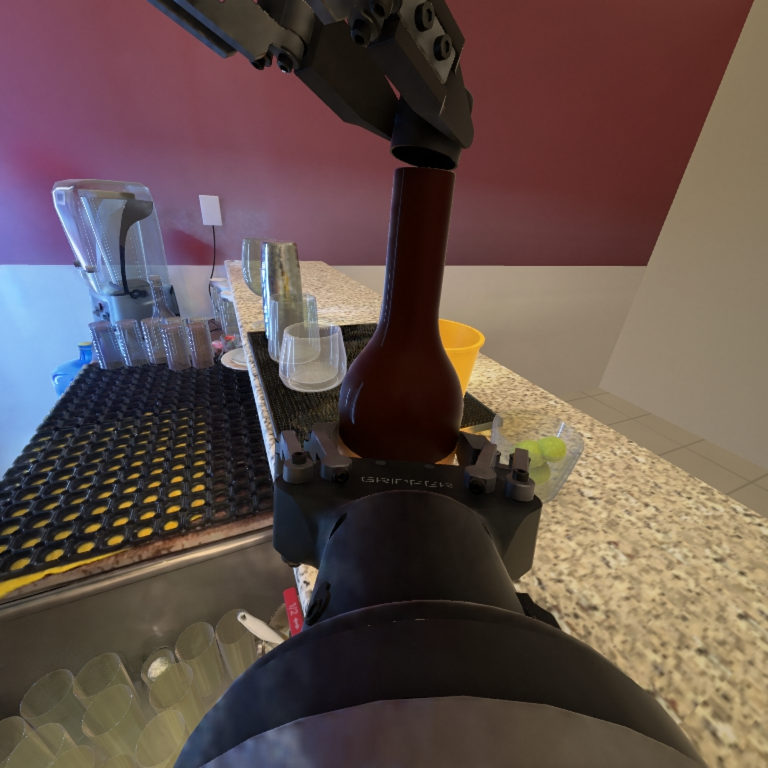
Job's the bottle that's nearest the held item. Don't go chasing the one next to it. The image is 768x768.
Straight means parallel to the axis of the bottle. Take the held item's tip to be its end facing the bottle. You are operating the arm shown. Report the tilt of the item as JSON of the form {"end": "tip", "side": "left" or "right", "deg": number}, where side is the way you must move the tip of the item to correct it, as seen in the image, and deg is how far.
{"end": "tip", "side": "right", "deg": 8}
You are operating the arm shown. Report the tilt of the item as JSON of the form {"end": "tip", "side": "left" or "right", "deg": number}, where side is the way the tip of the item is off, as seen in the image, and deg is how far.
{"end": "tip", "side": "left", "deg": 8}
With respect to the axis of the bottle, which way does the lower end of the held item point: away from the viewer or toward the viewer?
toward
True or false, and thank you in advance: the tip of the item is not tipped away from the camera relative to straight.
True
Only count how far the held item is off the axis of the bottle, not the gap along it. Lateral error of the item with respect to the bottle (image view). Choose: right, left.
Left
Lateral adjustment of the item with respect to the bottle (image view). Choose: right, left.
Right
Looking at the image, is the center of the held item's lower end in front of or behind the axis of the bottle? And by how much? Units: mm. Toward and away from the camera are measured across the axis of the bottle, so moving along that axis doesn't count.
Can't tell exactly from this view: somewhere between 16.0 mm in front and 2.0 mm behind. I'd look again from closer, or from another side.
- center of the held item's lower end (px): x=423, y=159
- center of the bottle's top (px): x=425, y=170
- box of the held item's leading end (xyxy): [389, 145, 457, 171]
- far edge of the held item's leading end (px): x=422, y=168
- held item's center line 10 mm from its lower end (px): x=429, y=132
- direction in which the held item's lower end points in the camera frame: [-0.21, 0.92, 0.33]
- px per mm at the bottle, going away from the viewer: 0.2
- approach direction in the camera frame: [-0.07, 0.89, 0.46]
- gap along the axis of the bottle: 4.2 mm
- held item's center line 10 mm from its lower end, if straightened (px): x=426, y=131
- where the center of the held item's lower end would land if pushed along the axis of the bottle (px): x=422, y=170
